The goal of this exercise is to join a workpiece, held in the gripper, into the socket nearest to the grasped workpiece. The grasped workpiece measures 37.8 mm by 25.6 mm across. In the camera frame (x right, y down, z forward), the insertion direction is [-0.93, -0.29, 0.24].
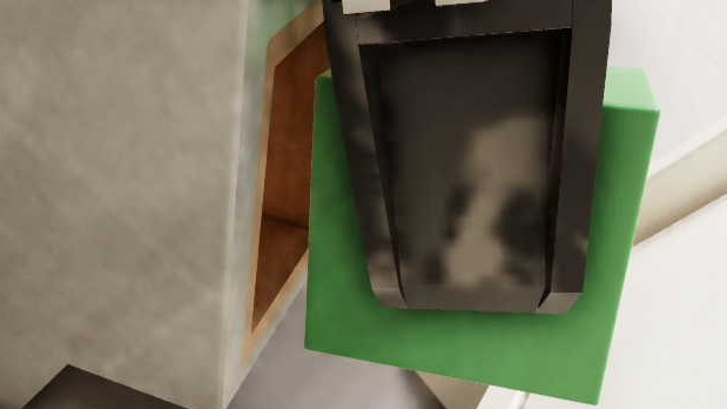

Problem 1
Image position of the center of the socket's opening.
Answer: (301, 166)

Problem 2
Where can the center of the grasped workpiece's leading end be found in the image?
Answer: (335, 193)

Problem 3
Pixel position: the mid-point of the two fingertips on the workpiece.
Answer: (487, 268)

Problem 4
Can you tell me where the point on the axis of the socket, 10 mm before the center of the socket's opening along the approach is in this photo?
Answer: (367, 184)

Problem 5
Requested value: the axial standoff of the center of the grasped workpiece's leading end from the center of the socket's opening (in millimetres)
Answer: 6

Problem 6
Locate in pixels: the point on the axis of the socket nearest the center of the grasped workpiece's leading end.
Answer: (338, 176)

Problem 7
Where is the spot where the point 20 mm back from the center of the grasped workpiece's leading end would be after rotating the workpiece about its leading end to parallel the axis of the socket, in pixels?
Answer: (472, 232)

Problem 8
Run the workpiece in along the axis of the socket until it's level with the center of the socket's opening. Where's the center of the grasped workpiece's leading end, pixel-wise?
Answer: (297, 182)

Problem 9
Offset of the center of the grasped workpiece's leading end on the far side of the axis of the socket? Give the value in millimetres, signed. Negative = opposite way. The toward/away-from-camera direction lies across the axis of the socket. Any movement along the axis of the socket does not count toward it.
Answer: 1

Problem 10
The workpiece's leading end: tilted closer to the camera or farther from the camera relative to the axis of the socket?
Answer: Farther

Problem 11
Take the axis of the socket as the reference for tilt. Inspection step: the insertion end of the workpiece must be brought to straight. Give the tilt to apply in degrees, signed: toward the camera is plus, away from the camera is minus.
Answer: 2°

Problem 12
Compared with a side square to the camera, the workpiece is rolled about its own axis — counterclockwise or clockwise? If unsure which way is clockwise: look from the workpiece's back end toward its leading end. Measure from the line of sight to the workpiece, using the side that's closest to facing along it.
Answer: Counterclockwise

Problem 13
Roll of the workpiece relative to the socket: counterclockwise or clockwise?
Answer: Clockwise

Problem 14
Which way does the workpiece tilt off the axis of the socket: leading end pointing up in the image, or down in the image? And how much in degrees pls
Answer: 8 degrees down

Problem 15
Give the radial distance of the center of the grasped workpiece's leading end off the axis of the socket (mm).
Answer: 2
